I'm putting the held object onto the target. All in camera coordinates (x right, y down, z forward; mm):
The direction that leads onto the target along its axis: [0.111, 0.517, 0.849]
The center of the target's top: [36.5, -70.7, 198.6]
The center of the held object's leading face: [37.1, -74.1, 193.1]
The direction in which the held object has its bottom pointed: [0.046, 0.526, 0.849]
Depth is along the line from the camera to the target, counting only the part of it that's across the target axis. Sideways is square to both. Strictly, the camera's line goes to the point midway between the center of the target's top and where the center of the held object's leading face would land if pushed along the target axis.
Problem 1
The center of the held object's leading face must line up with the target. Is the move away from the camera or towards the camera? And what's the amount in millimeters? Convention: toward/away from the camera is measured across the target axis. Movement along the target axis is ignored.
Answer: towards, 0.2 mm
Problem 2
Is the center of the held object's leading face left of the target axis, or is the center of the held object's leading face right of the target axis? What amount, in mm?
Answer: right, 1.3 mm
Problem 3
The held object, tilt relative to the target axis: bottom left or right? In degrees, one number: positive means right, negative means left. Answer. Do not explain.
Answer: -4
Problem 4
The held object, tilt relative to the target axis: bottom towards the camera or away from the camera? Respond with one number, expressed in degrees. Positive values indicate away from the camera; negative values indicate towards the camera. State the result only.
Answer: -1
